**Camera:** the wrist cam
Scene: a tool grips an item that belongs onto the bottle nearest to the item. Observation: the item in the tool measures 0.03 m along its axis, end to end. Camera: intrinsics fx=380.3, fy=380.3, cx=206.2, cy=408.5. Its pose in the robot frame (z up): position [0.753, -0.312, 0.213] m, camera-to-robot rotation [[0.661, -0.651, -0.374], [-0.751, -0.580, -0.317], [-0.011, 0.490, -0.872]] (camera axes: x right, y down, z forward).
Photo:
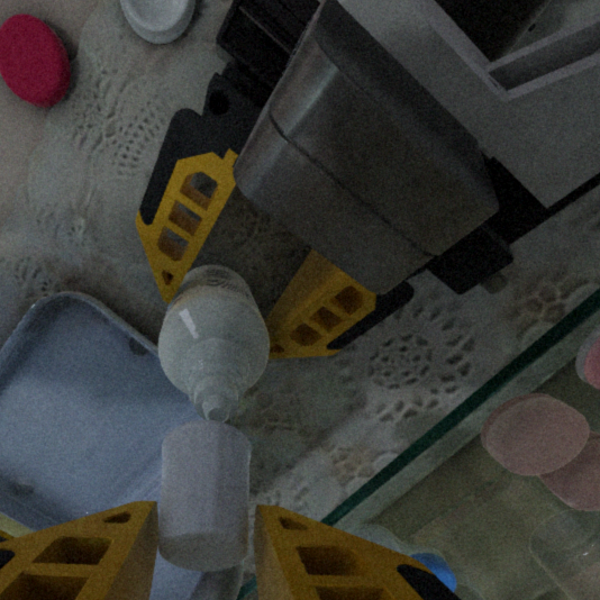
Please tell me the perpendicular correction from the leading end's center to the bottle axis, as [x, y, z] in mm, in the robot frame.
[8.0, 3.2, 0.0]
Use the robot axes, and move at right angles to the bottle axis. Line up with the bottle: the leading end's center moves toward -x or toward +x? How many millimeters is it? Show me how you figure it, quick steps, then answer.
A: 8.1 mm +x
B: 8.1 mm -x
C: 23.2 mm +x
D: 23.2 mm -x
Move to the right ≈ 3.0 mm, along [0.67, -0.75, 0.00]
Move away from the viewer ≈ -8.1 mm, along [-0.75, -0.67, 0.00]
x: 3.0 × 0.67 + -8.1 × -0.75 = 8.1 mm
Answer: A
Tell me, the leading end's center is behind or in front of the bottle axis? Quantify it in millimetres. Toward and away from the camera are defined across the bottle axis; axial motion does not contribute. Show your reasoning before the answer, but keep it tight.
Leading end at (206, 450), bottle at (217, 415)
Gap along the axis ≈ 5.3 mm
Pushed straight on, it lands at (206, 439)
Its miss has a component of 23.9 px away from the viewer
Scale that way ≈ 2.96 px/mm
Offset = 23.9 / 2.96 = 8.1 mm
Answer: Behind, 8.1 mm
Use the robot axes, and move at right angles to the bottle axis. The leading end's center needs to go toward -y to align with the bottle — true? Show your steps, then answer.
Move to the right ≈ 3.0 mm, along [0.67, -0.75, 0.00]
Move away from the viewer ≈ -8.1 mm, along [-0.75, -0.67, 0.00]
y: 3.0 × -0.75 + -8.1 × -0.67 = 3.2 mm
Answer: No
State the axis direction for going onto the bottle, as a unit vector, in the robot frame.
[0.00, 0.00, -1.00]
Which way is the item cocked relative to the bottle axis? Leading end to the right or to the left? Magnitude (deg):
Right, 1 degree
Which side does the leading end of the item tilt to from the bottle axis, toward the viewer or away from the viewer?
Toward
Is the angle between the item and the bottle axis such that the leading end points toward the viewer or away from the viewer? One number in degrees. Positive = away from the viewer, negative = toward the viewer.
-14
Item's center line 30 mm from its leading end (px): (202, 553)
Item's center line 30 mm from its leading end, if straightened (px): (204, 533)
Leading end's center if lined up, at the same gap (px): (217, 425)
